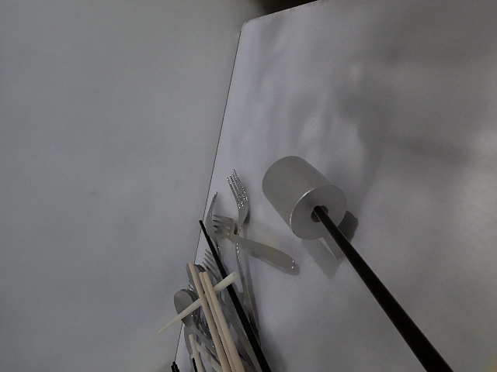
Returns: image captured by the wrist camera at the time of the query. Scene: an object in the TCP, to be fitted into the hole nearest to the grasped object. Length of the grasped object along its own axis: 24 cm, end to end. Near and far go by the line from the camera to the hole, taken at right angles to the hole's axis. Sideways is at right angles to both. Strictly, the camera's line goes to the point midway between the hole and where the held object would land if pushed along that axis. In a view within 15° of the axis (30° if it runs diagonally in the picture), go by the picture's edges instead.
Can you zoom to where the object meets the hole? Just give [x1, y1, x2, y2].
[280, 150, 380, 250]
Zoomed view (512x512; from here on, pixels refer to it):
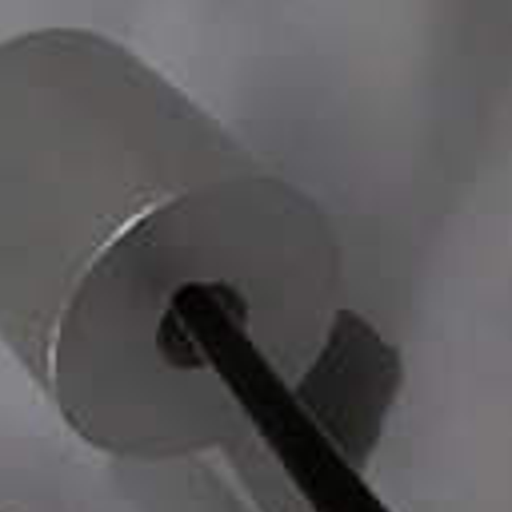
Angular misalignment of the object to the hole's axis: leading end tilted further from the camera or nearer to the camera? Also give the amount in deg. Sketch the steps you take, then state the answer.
Leading end at (188, 298)
30 mm back along its center line: (315, 465)
If it were straight, that would be at (358, 468)
The difference has a component of 28.0 px nearer to the camera
At about 7.33 px/mm, that's 28.0 / 7.33 = 3.8 mm
Its rear end leans asin(3.8 / 30) = 7° that way, so its leading end points further from the camera
Answer: further, 7 degrees
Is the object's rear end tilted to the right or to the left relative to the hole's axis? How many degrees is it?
left, 5 degrees
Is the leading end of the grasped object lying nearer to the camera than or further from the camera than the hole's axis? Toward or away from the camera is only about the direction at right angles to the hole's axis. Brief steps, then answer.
Leading end at (188, 298), hole at (202, 326)
Gap along the axis ≈ 2.7 mm
Pushed straight in, it lands at (175, 285)
Its miss has a component of 48.2 px nearer to the camera
Scale that way ≈ 6.79 px/mm
Offset = 48.2 / 6.79 = 7.1 mm
Answer: nearer
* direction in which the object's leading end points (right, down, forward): [-0.19, -0.43, 0.88]
